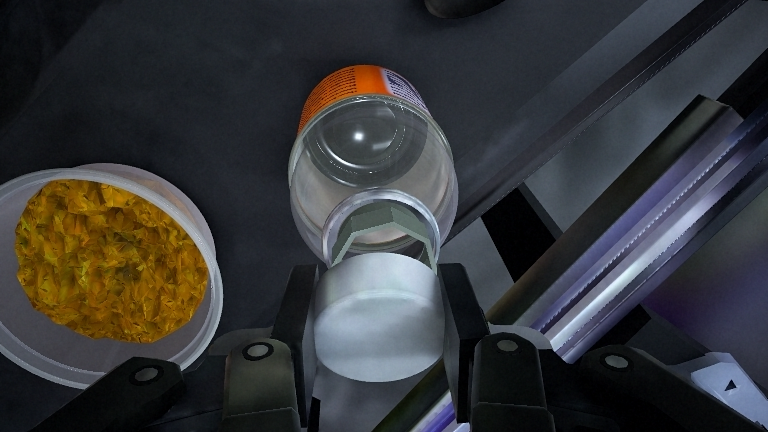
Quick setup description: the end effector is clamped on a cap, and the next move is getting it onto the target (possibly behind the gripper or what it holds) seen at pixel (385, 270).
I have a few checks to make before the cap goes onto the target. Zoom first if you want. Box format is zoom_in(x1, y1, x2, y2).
zoom_in(250, 190, 460, 400)
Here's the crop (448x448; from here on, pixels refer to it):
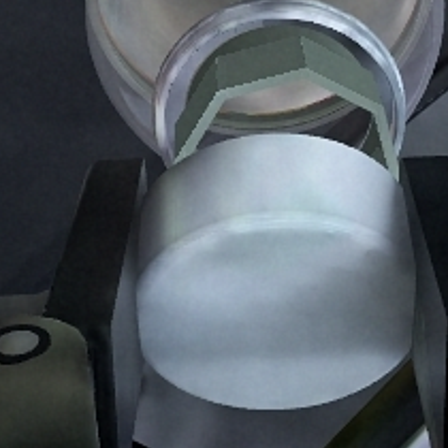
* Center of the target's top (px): (289, 171)
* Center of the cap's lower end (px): (273, 235)
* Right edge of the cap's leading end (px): (414, 222)
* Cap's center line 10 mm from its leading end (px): (277, 300)
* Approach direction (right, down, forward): [-0.06, -0.41, 0.91]
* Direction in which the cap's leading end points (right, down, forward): [-0.05, -0.63, 0.77]
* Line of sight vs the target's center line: 30°
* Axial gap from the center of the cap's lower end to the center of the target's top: 7.6 mm
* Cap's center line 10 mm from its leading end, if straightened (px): (278, 283)
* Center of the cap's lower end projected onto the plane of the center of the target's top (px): (270, 203)
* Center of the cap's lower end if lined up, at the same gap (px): (293, 203)

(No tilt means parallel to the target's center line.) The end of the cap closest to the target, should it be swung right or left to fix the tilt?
It should be swung left.

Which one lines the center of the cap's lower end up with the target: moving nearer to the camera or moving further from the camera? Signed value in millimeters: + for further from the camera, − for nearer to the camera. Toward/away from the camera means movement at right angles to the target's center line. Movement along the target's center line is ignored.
-4.3

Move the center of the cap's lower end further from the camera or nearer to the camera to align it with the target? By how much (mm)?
4.3 mm nearer

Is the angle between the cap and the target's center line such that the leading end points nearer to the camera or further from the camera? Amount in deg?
15° nearer

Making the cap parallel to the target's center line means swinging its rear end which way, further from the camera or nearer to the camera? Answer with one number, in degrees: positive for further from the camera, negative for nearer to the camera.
-15
